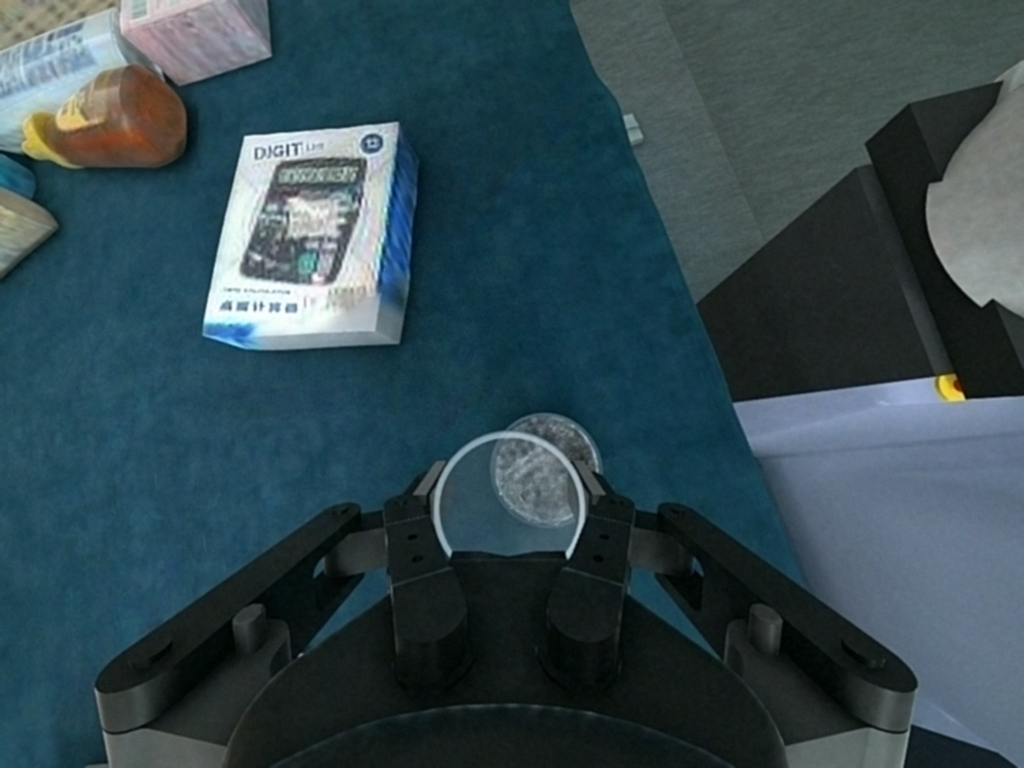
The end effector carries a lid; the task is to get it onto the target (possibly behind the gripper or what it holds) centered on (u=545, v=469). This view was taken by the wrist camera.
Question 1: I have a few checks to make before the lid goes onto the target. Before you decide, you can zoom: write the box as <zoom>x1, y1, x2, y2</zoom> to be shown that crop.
<zoom>430, 330, 730, 630</zoom>
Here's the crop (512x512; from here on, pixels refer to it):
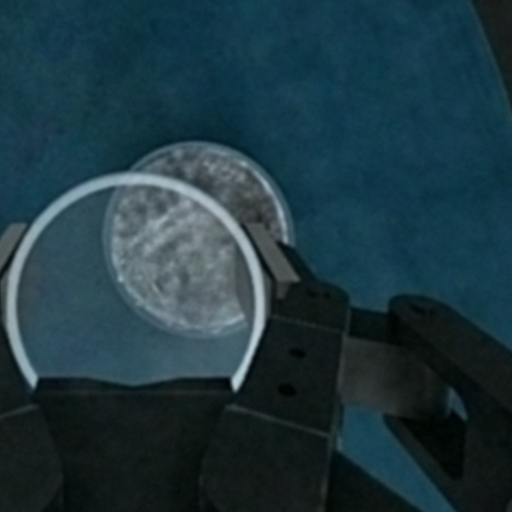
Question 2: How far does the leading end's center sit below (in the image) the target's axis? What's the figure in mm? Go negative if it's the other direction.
9.2
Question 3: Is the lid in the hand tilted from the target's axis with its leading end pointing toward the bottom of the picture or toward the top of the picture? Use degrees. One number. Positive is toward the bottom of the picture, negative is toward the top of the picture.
-4.4
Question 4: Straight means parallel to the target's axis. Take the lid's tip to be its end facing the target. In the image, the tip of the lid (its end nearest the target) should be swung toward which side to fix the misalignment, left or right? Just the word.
right
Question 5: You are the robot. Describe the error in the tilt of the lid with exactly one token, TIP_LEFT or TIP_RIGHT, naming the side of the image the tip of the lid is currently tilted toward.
TIP_LEFT
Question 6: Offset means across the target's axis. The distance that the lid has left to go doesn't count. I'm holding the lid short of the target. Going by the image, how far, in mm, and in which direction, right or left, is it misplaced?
13.8 mm, left
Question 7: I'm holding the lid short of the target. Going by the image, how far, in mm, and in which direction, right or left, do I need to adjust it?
13.8 mm, right
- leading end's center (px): [135, 294]
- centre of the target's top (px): [196, 237]
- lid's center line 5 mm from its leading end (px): [135, 301]
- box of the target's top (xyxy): [102, 142, 294, 338]
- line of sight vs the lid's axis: 17.7°
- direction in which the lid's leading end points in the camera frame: [0.00, 0.06, 1.00]
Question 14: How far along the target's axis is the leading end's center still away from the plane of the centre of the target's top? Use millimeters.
Can't tell exactly when looking along the axis: roughly 29 to 47 mm. A side view would settle it.
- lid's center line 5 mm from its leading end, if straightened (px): [133, 299]
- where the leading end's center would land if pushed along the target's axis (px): [150, 267]
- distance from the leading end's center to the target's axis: 16.6 mm
